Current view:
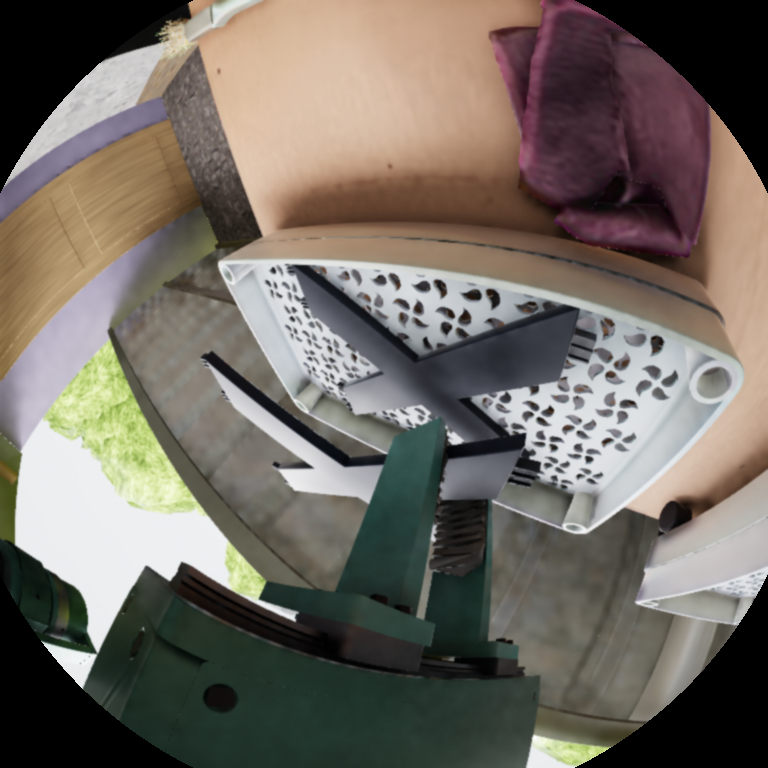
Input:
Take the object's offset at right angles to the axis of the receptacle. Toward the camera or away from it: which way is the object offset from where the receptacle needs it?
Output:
Away

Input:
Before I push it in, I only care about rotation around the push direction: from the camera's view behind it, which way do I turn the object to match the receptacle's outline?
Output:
Counterclockwise

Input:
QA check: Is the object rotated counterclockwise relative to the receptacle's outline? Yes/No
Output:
No

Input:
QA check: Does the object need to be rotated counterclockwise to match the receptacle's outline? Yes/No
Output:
Yes

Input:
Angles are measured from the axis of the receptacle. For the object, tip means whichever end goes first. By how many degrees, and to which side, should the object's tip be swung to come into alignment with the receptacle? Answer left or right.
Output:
7 degrees, right

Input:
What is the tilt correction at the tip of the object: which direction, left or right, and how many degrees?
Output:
Right, 7°

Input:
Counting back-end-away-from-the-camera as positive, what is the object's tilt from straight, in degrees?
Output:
-9 degrees
